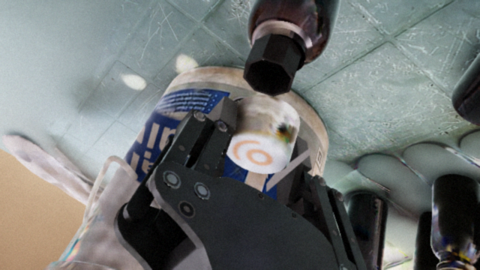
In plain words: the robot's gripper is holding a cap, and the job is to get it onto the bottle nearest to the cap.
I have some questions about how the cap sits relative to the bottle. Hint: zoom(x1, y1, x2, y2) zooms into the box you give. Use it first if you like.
zoom(190, 20, 370, 200)
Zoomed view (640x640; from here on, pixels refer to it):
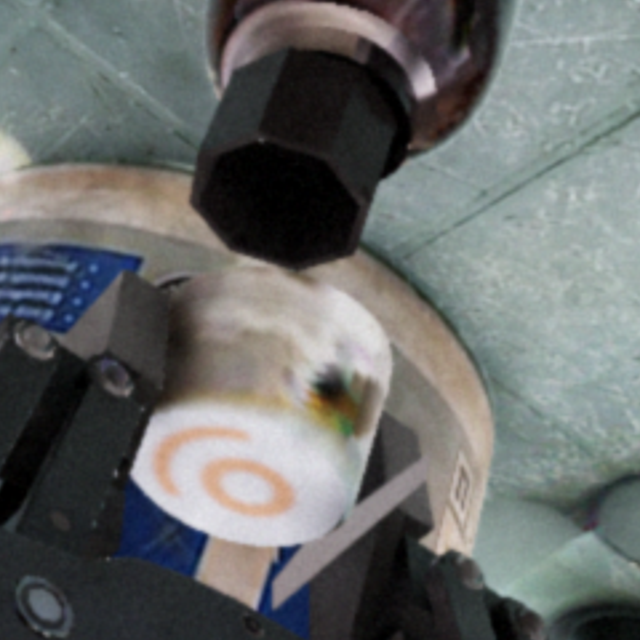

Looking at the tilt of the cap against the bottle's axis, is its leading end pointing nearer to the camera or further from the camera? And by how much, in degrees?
0°

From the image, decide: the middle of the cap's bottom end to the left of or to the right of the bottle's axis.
Right

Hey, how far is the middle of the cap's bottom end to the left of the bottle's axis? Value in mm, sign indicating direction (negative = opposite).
-6.0
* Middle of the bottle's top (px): (277, 204)
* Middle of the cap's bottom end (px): (273, 349)
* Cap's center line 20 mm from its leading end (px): (236, 473)
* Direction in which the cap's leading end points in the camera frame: [0.26, -0.78, 0.57]
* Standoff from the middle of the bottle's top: 23.1 mm
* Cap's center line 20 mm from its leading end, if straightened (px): (231, 472)
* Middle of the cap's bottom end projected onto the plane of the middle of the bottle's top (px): (316, 224)
